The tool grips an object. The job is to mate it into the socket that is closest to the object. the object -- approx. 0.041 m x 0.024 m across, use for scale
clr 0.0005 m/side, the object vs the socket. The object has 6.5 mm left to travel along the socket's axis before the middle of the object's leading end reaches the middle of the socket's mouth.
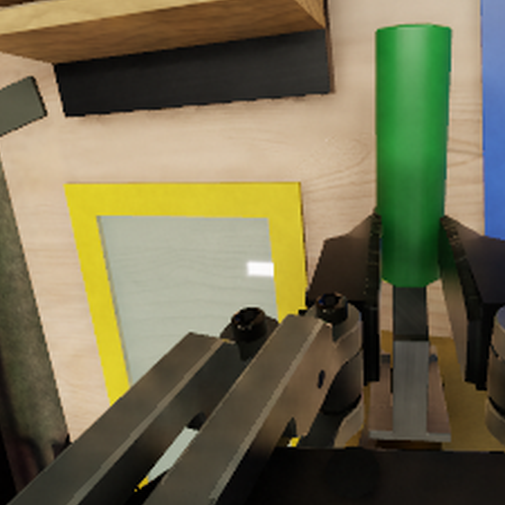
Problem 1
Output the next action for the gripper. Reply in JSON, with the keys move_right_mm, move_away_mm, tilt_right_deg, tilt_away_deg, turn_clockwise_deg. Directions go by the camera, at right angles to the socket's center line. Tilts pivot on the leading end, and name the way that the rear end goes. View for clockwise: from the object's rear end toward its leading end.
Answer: {"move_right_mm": -0.1, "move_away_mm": -0.2, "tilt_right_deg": 0, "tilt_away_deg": 1, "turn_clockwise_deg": 9}

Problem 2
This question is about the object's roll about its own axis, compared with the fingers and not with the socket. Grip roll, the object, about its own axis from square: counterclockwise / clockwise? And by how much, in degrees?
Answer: 0°

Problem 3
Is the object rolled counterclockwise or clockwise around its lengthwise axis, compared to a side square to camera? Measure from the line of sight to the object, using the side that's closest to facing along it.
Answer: counterclockwise

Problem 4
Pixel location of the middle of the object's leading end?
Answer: (406, 391)

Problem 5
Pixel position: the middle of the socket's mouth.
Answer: (405, 408)

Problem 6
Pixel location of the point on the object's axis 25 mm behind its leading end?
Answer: (407, 326)

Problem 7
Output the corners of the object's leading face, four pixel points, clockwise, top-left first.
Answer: (372, 353), (435, 355), (451, 442), (368, 439)

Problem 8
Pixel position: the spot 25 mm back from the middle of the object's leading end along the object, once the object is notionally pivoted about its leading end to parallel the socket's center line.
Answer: (407, 325)

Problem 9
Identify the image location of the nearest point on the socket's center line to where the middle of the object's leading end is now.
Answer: (405, 391)

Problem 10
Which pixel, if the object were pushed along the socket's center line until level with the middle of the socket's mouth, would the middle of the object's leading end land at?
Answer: (405, 408)

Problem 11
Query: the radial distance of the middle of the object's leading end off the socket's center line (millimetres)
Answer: 0
